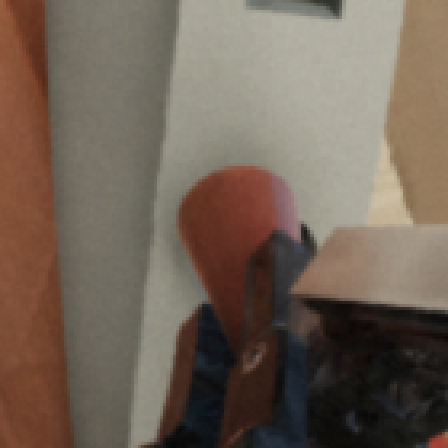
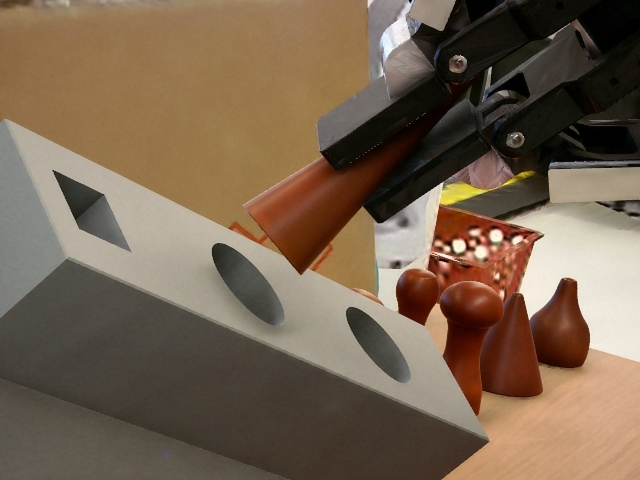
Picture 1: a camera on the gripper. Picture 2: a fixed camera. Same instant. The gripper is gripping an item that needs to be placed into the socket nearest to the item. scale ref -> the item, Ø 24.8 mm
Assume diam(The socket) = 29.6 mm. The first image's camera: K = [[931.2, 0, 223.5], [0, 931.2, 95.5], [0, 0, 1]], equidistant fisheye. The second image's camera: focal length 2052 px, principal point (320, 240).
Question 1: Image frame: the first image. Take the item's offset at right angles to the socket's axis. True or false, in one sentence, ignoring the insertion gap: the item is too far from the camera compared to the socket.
False, it is not too far from the camera.
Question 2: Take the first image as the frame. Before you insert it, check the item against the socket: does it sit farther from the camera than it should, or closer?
Closer
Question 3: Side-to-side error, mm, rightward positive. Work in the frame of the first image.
-2.8 mm
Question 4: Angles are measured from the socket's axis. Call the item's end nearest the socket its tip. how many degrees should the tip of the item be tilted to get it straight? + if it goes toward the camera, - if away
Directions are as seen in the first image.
-17.1°
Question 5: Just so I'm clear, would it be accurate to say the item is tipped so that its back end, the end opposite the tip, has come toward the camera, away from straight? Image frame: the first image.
No
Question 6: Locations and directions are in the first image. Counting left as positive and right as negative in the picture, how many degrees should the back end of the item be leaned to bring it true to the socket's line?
6.7°
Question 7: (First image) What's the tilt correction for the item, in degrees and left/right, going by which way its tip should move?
6.7° right
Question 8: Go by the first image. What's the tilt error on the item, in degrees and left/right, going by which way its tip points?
6.7° left
